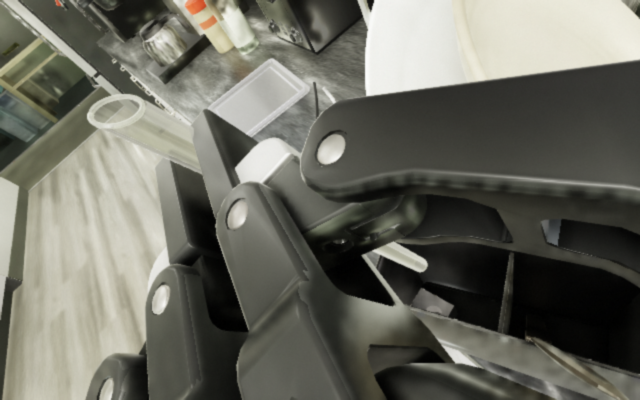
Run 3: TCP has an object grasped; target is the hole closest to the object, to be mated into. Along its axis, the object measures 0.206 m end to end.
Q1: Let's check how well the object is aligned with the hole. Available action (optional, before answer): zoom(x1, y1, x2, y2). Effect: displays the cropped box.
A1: zoom(360, 230, 500, 370)
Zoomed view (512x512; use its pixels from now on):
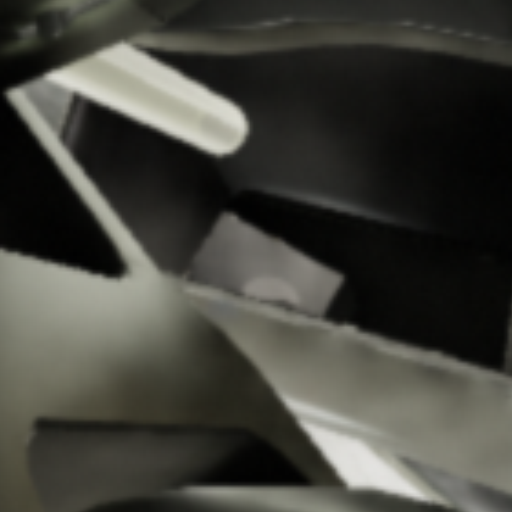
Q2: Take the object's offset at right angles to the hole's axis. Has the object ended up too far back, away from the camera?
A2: Yes
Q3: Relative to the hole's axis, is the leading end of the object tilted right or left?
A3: right
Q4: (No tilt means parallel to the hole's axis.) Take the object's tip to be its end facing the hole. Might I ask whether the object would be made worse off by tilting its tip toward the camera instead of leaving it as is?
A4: No
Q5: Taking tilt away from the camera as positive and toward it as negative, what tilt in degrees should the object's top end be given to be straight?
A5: +8.3°
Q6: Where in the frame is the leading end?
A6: (220, 128)
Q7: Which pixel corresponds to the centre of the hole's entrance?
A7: (268, 304)
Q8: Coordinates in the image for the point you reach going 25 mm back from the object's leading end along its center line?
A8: (173, 104)
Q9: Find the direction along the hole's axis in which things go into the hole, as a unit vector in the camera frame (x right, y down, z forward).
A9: [0.43, 0.54, 0.72]
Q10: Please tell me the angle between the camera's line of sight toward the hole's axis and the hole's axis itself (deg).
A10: 17.4
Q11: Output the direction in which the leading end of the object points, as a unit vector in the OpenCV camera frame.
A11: [0.57, 0.32, 0.76]
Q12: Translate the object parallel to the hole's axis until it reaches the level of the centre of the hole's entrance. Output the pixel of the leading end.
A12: (296, 276)
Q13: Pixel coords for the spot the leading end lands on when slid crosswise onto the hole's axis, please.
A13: (183, 164)
